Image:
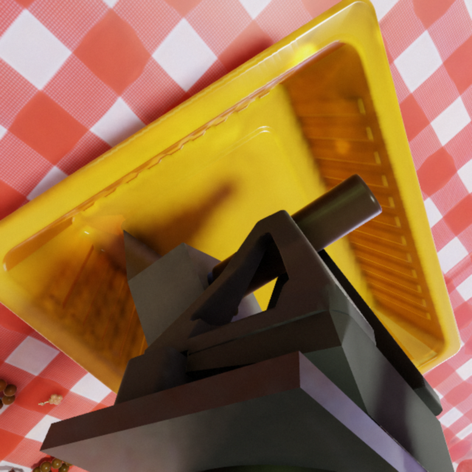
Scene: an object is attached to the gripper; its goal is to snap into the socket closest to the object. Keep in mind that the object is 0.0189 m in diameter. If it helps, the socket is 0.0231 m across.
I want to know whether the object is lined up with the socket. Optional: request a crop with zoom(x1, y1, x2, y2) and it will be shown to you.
zoom(120, 130, 350, 360)
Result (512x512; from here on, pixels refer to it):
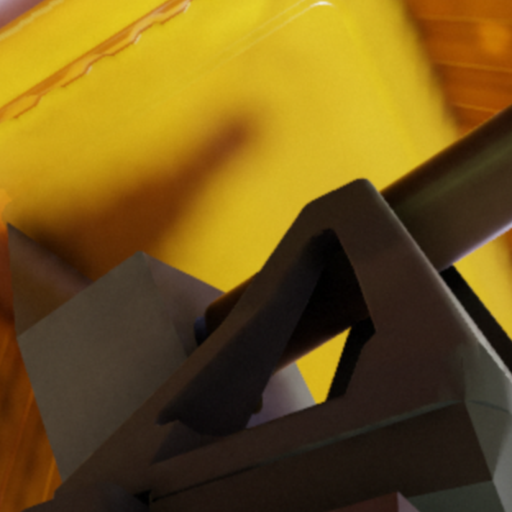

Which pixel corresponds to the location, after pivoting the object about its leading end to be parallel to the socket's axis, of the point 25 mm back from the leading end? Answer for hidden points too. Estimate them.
[332, 279]

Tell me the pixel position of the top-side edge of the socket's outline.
[198, 316]

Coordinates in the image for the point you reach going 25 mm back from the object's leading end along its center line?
[332, 280]

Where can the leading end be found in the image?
[230, 345]

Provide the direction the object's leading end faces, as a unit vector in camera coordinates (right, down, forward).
[-0.80, 0.54, 0.27]

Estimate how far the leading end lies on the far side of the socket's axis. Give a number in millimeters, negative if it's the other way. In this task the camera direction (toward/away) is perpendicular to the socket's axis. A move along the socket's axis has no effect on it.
-2.1

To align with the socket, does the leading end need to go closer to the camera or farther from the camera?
farther

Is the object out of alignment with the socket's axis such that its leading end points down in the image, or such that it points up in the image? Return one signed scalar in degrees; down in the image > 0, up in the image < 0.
-1

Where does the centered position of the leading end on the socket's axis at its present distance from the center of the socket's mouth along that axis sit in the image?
[241, 356]

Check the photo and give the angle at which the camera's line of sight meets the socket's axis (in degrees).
70

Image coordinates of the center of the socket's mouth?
[229, 364]

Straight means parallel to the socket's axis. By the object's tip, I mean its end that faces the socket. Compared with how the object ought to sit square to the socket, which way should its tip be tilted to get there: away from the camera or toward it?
Toward it

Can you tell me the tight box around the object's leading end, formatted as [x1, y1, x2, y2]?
[201, 306, 258, 387]

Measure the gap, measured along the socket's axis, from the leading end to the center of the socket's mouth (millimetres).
3.2

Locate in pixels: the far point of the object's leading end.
[244, 337]

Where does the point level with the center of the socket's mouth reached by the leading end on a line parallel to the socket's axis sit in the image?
[218, 354]
